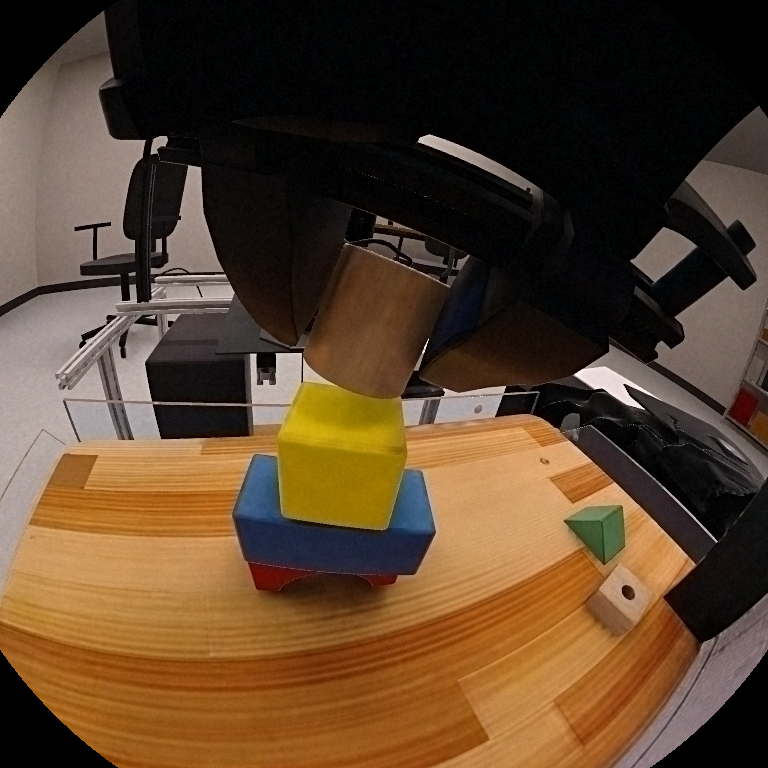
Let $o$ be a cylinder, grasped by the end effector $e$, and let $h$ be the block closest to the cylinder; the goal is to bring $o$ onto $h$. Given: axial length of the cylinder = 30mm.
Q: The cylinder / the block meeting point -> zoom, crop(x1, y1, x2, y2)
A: crop(190, 150, 490, 450)
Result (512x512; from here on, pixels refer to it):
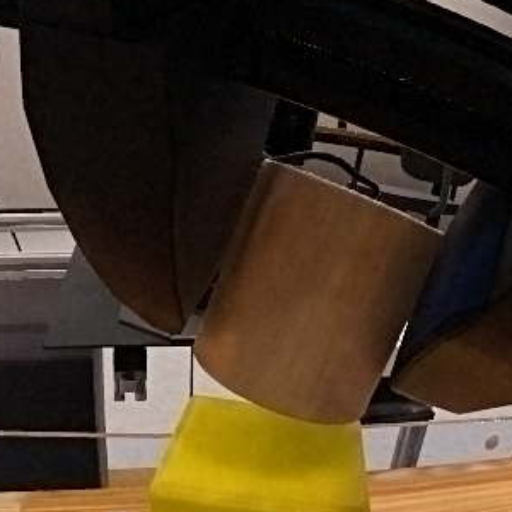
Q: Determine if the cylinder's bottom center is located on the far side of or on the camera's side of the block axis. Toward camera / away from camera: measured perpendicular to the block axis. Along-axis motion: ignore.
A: far side
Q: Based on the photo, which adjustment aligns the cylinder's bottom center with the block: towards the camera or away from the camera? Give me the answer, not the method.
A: towards
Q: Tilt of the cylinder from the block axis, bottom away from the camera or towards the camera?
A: towards
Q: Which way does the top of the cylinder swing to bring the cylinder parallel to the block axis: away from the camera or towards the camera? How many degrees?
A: towards, 6 degrees
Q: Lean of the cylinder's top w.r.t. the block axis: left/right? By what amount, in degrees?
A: right, 14 degrees
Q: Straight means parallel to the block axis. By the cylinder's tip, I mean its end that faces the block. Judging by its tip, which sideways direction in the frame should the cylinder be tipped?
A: Right
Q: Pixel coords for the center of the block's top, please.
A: (268, 445)
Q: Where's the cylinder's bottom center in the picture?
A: (279, 377)
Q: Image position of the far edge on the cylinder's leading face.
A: (280, 350)
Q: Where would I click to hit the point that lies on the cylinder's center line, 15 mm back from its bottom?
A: (316, 288)
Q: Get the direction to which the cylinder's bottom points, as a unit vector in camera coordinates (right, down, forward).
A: [-0.39, 0.86, 0.33]
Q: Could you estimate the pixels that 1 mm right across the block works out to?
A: 6.7
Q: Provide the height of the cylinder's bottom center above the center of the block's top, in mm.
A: 8.1 mm
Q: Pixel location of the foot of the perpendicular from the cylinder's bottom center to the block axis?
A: (274, 398)
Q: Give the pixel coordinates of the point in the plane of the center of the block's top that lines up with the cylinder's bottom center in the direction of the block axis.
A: (273, 422)
